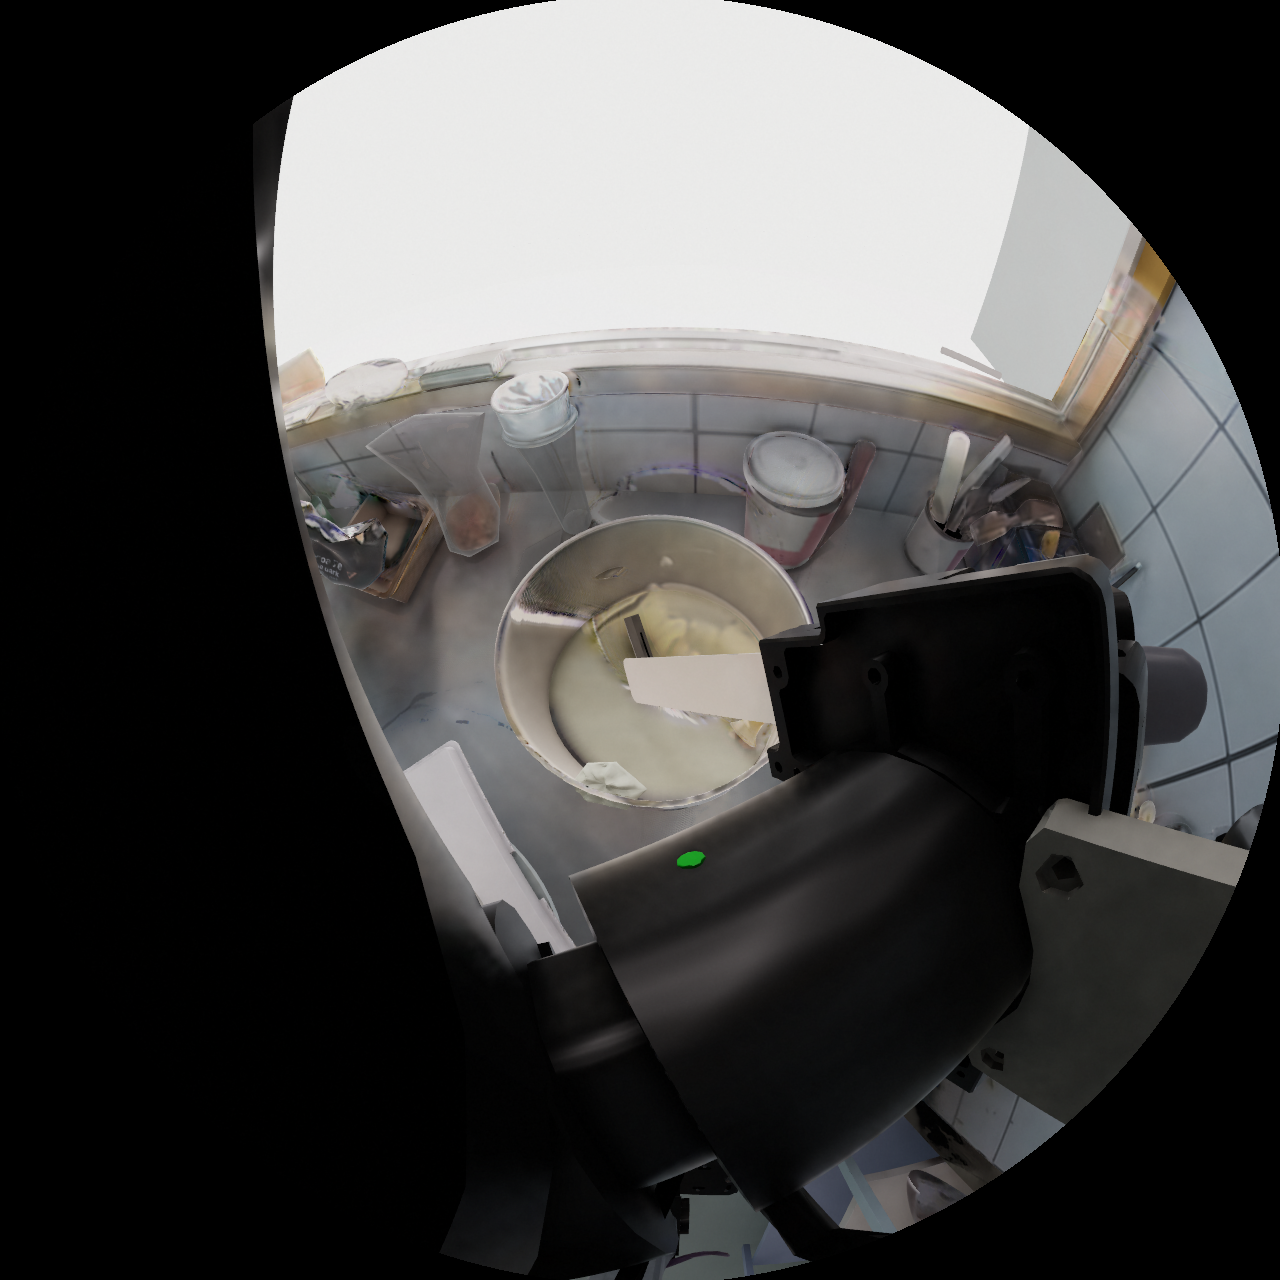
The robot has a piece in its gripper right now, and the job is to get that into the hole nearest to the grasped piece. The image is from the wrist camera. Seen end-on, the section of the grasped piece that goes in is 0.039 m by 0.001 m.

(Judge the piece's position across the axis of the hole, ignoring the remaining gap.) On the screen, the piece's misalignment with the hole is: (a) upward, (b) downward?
(b) downward
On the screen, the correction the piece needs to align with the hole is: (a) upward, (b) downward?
(a) upward
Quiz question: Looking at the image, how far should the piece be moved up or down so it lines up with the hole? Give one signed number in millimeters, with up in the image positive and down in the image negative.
+22.0 mm
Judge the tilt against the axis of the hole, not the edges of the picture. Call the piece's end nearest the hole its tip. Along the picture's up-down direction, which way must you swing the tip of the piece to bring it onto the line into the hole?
Downward
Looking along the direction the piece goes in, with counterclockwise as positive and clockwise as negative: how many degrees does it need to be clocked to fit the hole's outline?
3°
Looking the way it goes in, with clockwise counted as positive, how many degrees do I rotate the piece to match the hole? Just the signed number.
-3
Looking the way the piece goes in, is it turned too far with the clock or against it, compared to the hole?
With it
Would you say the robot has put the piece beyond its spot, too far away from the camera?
No
